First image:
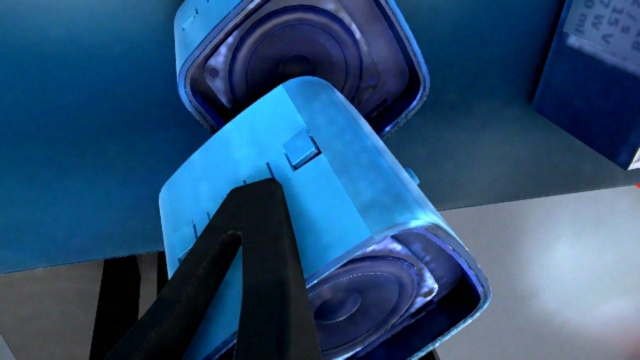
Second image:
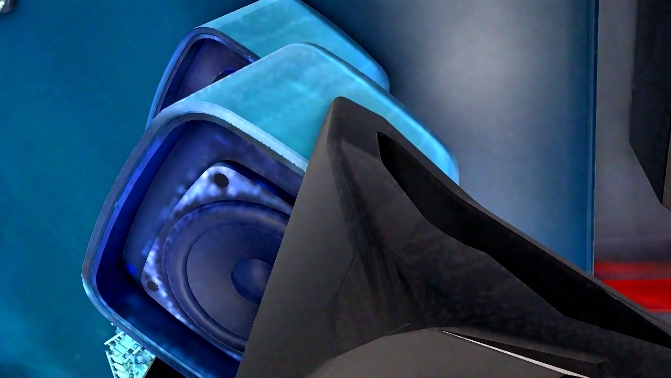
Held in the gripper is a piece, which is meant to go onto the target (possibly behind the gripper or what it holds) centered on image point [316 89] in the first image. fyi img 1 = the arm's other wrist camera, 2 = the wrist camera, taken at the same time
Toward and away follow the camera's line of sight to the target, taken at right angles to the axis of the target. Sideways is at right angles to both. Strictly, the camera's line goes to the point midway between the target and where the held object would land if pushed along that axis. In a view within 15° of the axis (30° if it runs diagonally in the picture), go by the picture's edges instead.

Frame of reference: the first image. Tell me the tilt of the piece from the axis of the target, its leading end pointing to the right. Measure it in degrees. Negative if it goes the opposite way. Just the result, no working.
-1.7
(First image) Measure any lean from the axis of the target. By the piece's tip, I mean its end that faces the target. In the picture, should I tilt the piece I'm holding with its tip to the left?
No
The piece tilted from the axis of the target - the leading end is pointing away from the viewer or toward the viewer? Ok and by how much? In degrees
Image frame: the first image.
toward, 6.9°
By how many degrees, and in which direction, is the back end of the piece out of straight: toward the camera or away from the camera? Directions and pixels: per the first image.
6.9°, away from the camera
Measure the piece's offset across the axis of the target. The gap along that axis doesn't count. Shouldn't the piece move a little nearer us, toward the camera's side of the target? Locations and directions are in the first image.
Yes
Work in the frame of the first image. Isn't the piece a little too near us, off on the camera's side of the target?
No
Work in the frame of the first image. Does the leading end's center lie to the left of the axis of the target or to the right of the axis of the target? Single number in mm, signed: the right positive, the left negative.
-24.7
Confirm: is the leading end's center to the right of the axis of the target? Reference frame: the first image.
no
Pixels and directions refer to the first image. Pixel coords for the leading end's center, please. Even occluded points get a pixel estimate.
[287, 185]
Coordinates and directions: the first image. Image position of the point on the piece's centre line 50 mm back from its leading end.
[338, 296]
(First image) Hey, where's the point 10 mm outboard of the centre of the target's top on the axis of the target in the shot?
[325, 101]
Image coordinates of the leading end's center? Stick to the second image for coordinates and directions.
[323, 175]
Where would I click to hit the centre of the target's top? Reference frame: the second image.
[238, 149]
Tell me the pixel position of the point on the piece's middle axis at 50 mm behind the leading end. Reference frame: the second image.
[271, 262]
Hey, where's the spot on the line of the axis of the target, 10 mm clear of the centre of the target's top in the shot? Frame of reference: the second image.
[225, 161]
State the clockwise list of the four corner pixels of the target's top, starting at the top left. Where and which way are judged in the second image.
[194, 3], [372, 149], [271, 256], [132, 150]
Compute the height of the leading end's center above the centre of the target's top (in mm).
6.5 mm
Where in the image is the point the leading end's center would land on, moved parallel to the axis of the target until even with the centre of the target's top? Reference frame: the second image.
[329, 166]
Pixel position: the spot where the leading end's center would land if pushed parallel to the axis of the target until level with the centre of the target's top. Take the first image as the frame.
[283, 175]
